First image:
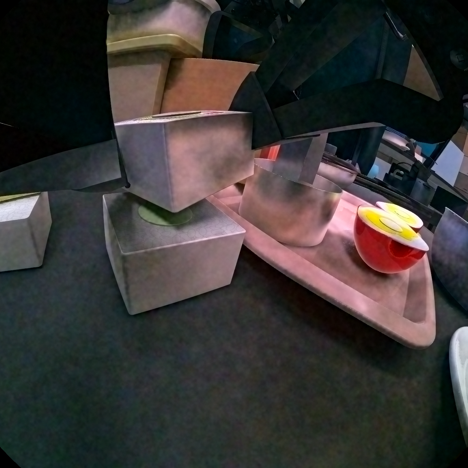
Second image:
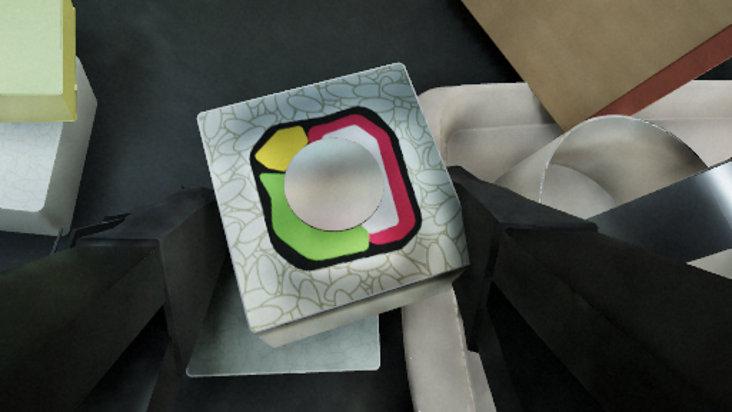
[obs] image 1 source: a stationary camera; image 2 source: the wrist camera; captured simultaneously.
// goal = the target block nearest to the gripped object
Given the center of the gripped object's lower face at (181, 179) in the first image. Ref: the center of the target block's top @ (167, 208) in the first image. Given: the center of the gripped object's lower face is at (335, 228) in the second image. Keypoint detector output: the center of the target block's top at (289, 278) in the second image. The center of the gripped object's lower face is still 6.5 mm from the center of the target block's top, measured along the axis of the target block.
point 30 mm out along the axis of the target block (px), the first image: (181, 112)
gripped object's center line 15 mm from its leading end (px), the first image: (178, 138)
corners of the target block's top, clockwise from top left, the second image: (195, 186), (375, 196), (382, 370), (184, 378)
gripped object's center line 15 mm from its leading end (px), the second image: (334, 202)
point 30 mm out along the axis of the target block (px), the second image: (317, 247)
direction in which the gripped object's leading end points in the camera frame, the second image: [-0.04, 0.34, 0.94]
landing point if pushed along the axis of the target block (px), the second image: (329, 235)
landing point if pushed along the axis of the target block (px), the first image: (179, 196)
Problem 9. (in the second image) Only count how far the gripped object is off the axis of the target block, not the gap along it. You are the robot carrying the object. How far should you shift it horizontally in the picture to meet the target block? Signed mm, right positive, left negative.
-8 mm
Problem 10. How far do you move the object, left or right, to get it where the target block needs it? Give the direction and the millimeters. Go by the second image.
8 mm left
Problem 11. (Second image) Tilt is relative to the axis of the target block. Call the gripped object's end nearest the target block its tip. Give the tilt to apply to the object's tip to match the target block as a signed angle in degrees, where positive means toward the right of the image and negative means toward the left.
-13°
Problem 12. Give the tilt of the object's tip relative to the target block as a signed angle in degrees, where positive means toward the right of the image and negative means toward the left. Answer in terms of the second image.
+13°
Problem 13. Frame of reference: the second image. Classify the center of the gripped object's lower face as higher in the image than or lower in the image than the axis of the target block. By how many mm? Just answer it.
10 mm higher
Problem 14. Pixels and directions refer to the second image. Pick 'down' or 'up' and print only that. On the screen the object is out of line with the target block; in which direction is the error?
up
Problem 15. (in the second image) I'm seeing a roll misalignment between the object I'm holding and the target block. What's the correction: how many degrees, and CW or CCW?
15° CW
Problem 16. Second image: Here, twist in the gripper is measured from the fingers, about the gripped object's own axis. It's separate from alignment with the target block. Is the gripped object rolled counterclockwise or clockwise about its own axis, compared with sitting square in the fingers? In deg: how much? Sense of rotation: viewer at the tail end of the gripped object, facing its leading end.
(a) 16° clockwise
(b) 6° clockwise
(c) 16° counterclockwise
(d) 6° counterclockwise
c
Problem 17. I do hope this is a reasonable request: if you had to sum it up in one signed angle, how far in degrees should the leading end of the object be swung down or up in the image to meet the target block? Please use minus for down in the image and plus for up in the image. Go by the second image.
+3°
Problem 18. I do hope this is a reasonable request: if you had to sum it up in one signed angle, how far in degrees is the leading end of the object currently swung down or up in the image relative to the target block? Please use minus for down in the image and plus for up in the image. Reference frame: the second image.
-3°
